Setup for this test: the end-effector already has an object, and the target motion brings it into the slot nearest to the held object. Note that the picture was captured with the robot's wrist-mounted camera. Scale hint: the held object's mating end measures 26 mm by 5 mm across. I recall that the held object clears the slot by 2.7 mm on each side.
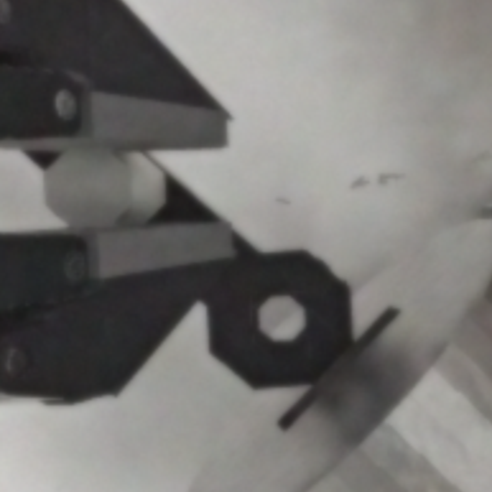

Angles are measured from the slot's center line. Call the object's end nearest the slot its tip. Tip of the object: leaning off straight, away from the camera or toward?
Toward
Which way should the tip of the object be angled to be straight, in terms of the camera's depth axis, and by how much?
Away from the camera, 10°
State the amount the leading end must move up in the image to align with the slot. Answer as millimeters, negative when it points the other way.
0.1
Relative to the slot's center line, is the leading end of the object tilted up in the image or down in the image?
Up
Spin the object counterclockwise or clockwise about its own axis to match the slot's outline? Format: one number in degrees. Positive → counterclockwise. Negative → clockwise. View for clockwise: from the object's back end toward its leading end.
11
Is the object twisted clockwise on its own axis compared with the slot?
Yes
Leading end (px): (333, 362)
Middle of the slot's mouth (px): (339, 366)
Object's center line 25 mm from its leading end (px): (232, 276)
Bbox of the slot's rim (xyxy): [276, 306, 402, 433]
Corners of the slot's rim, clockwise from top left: (389, 306), (402, 310), (283, 433), (276, 422)
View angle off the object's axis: 86°
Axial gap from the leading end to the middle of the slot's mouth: 1.9 mm
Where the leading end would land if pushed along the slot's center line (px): (340, 368)
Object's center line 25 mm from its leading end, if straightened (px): (237, 272)
